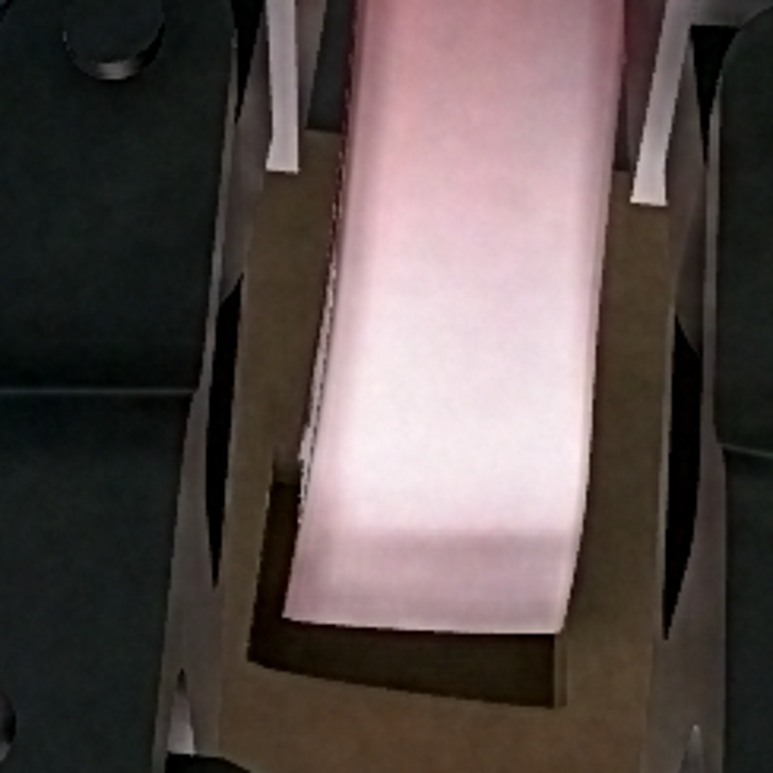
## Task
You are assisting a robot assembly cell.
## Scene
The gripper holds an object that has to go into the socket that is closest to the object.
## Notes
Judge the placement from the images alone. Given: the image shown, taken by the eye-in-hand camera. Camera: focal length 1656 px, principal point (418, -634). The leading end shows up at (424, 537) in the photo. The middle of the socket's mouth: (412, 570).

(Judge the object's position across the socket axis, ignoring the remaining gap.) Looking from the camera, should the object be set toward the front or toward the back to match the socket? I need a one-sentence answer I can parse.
It should be set toward the front.
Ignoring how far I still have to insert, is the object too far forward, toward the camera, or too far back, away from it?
It's too far back.
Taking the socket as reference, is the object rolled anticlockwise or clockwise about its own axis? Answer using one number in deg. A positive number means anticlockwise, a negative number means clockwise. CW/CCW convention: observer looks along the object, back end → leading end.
+3
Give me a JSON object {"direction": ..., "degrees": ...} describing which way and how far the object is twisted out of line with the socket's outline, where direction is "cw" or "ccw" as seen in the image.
{"direction": "ccw", "degrees": 3}
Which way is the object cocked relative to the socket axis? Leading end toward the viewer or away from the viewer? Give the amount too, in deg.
1° away
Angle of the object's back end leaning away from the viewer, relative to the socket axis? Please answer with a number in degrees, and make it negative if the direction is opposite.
-1
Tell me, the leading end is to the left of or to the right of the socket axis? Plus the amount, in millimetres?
0.5 mm right
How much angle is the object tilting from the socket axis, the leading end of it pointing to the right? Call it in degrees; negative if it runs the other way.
+3
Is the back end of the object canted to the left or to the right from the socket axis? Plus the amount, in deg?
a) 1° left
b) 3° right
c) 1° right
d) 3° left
d
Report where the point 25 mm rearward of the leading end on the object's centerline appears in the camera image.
(432, 437)
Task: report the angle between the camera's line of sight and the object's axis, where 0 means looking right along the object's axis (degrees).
22
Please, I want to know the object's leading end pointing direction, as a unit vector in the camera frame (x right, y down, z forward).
[-0.04, 0.84, 0.55]
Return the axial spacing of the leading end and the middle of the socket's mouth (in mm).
4.4
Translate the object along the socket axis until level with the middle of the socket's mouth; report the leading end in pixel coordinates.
(420, 554)
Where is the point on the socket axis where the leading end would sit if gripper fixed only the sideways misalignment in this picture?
(416, 554)
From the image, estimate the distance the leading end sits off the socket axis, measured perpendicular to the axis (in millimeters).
2.0
